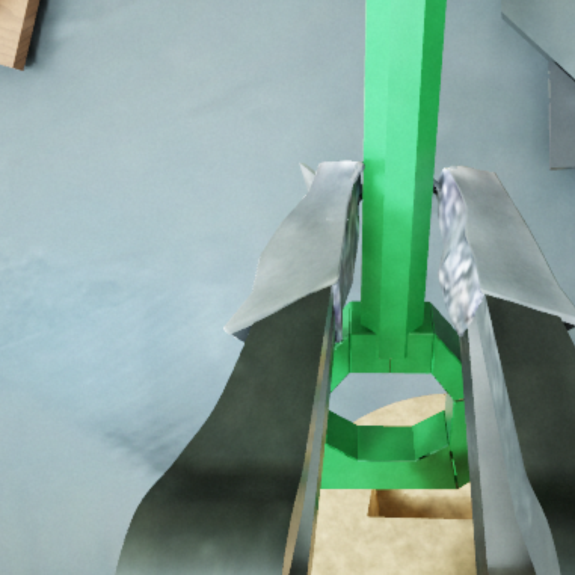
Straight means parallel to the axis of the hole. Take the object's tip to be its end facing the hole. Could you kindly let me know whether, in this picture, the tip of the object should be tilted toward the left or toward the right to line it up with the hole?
The tip should be tilted toward the right.

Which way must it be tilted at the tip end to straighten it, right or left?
right

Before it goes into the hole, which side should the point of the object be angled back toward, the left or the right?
It should be angled back toward the right.

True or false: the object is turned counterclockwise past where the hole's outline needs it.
True

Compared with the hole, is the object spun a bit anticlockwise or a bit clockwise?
anticlockwise

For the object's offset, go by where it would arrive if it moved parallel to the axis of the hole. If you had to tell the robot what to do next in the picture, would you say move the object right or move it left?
I'd say move it right.

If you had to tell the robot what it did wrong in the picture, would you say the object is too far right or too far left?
I'd say it's too far left.

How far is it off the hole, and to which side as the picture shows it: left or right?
14.2 mm to the left

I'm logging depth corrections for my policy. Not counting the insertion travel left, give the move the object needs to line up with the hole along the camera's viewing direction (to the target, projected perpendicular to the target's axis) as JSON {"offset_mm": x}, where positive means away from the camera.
{"offset_mm": 11.5}
